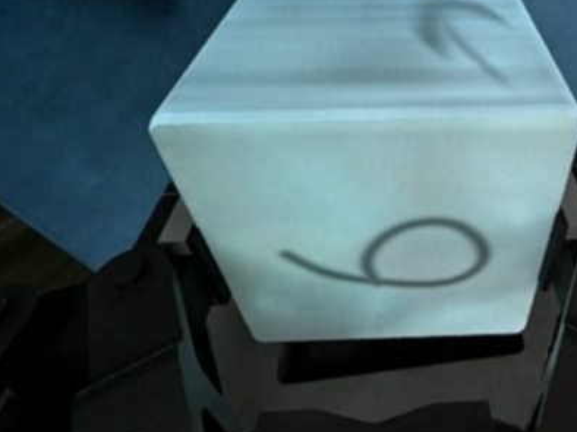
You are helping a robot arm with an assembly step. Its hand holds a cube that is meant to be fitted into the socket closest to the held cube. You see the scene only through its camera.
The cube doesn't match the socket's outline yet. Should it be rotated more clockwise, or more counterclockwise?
It should be rotated more counterclockwise.

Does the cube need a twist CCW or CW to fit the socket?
It needs a 5.0° twist CCW.

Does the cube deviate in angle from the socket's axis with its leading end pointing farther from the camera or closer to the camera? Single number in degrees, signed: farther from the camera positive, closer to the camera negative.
-11.2

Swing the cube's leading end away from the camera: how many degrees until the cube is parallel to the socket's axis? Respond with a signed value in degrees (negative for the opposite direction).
11.2

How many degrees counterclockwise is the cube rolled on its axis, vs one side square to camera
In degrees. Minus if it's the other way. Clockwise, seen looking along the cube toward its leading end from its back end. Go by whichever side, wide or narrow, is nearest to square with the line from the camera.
-2.2

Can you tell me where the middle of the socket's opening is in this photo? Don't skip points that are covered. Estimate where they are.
(393, 250)

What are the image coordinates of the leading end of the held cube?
(391, 230)

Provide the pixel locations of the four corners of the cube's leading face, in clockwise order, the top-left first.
(301, 159), (481, 155), (523, 335), (255, 345)

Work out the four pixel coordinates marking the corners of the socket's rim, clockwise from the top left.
(291, 171), (475, 156), (527, 352), (275, 386)

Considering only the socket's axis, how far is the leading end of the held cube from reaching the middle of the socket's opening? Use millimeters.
13.2 mm

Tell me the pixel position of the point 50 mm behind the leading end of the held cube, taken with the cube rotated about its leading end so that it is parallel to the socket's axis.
(387, 127)

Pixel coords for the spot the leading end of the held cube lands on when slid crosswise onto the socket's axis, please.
(393, 231)

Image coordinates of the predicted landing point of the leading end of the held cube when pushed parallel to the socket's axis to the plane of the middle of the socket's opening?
(392, 248)

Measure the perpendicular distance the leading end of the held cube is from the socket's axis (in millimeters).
0.7 mm

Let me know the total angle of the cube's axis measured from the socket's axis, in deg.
11.2 degrees
